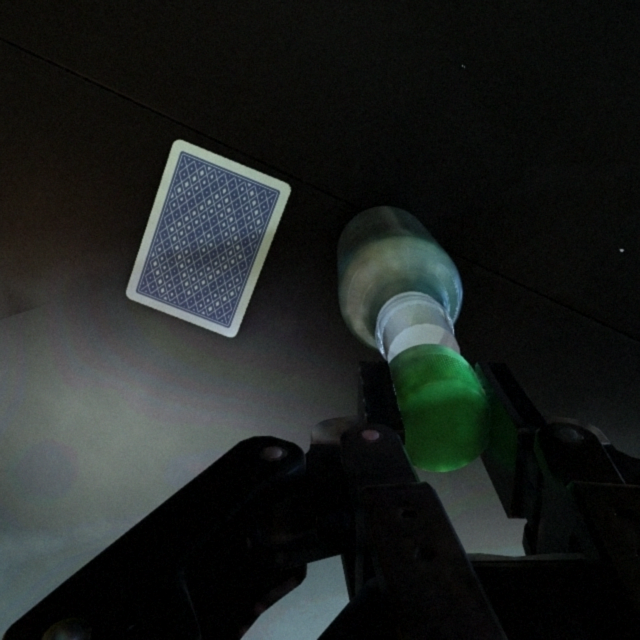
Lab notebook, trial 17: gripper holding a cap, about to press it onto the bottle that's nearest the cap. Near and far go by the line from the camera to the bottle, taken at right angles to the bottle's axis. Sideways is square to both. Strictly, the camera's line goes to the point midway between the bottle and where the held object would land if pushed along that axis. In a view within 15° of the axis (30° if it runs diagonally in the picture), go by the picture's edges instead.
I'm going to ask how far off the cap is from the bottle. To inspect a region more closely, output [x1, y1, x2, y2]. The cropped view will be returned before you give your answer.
[340, 290, 510, 460]
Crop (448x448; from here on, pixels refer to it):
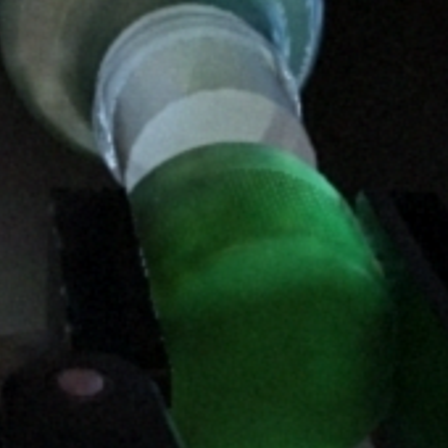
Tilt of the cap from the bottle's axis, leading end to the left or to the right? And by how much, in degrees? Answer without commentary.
Left, 1°
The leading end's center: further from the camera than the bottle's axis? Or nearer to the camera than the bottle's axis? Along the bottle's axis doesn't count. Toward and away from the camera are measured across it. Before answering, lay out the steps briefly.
Leading end at [228, 255], bottle at [220, 180]
Gap along the axis ≈ 14.0 mm
Pushed straight on, it lands at [210, 205]
Its miss has a component of 20.6 px further from the camera
Scale that way ≈ 8.59 px/mm
Offset = 20.6 / 8.59 = 2.4 mm
Final answer: Further
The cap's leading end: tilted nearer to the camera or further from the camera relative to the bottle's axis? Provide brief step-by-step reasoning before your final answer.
If it were straight, the cap would be seen about 24° from end-on
It's seen about 27° from end-on
Its tail end leans 27 - 24 = 3° further from the camera, so its leading end points nearer to the camera
Final answer: Nearer
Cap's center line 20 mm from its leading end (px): [263, 350]
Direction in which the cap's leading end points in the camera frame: [-0.01, -0.33, 0.94]
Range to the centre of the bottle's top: 18.9 cm
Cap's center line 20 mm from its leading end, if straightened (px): [257, 342]
